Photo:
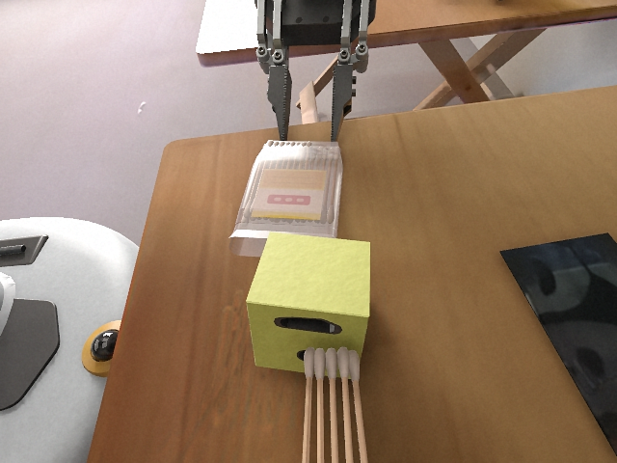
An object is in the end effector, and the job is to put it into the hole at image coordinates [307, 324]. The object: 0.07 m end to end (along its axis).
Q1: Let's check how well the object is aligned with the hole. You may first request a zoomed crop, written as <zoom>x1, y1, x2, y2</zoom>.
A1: <zoom>200, 213, 450, 463</zoom>
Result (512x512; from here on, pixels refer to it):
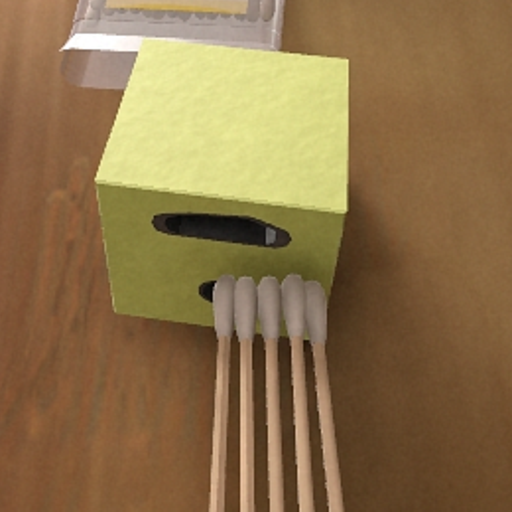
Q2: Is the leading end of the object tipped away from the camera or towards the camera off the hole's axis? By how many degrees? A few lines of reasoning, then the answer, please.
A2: If it were straight, the object would be seen about 58° from end-on
It's seen about 48° from end-on
Its rear end leans 58 - 48 = 10° towards the camera, so its leading end points away from the camera
Answer: 10° away
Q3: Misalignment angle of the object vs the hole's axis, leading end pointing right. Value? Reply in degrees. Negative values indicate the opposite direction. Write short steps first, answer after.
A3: Leading end at (268, 276)
30 mm back along its center line: (273, 433)
If it were straight, that would be at (251, 448)
The difference has a component of 18.7 px right
At about 6.61 px/mm, that's 18.7 / 6.61 = 2.8 mm
Its rear end leans asin(2.8 / 30) = 5° that way, so its leading end points left
Answer: -5
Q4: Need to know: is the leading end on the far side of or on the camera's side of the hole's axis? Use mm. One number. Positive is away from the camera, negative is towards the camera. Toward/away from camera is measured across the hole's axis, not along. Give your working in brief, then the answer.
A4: Leading end at (268, 276), hole at (220, 227)
Gap along the axis ≈ 3.0 mm
Pushed straight in, it lands at (270, 262)
Its miss has a component of 27.6 px away from the camera
Scale that way ≈ 3.17 px/mm
Offset = 27.6 / 3.17 = 8.7 mm
Answer: 8.7
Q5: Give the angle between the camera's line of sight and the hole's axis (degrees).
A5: 55
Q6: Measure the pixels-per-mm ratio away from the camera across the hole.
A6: 3.3
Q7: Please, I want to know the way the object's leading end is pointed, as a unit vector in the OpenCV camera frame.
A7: [0.03, -0.50, 0.86]
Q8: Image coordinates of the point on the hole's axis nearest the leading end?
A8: (218, 241)
